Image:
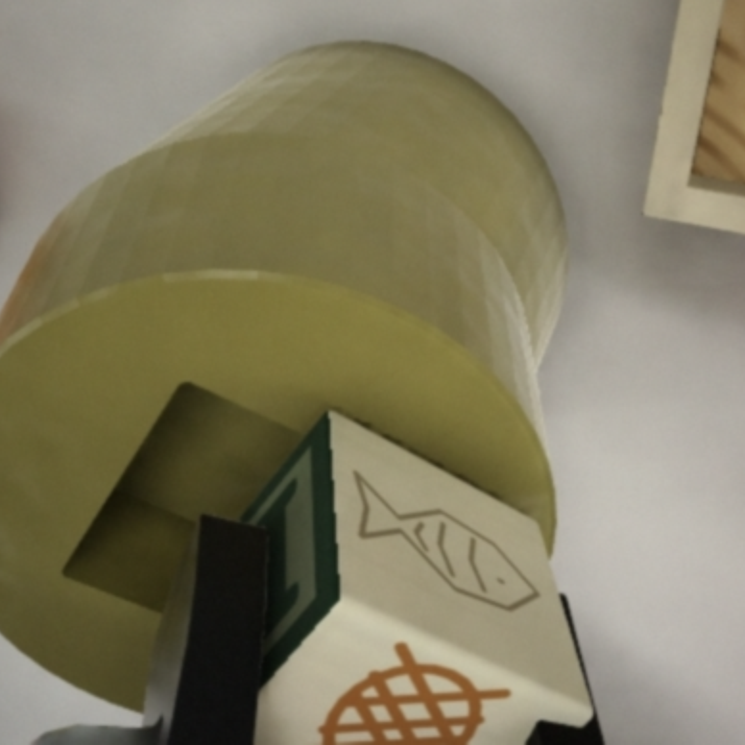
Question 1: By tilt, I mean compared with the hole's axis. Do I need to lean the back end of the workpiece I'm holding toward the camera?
No.
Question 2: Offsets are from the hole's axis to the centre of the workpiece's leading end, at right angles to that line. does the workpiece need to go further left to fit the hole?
yes
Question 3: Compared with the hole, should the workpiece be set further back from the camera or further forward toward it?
Further back
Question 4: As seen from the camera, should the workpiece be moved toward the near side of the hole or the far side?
far
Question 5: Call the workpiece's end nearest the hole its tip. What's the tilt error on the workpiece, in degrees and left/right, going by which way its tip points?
4° left
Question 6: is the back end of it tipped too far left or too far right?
right
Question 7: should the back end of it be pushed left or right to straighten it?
left
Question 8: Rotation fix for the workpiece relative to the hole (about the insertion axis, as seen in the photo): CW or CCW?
CCW
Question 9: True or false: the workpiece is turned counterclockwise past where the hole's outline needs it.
False
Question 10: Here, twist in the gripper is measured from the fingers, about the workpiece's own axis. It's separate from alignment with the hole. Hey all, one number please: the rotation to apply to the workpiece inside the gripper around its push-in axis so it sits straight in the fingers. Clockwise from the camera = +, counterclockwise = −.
-15°
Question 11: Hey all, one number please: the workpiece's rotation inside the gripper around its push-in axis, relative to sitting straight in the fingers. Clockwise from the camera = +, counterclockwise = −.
15°
